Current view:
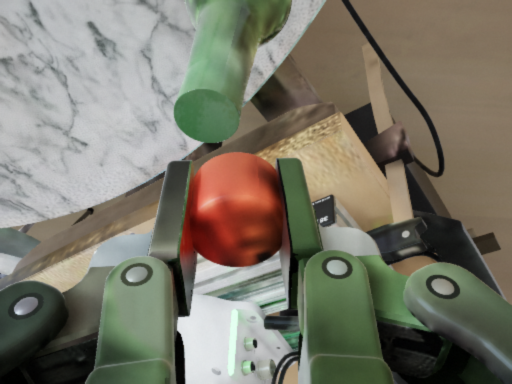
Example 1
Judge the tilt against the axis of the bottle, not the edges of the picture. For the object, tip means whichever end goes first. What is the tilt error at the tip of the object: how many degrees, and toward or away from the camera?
9° away from the camera

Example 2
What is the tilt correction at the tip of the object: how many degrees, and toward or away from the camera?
9° toward the camera

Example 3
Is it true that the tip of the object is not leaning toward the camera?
Yes

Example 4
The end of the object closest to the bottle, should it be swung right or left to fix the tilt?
It should be swung right.

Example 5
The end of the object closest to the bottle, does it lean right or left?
It leans left.

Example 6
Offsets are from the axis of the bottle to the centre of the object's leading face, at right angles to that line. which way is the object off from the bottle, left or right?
right
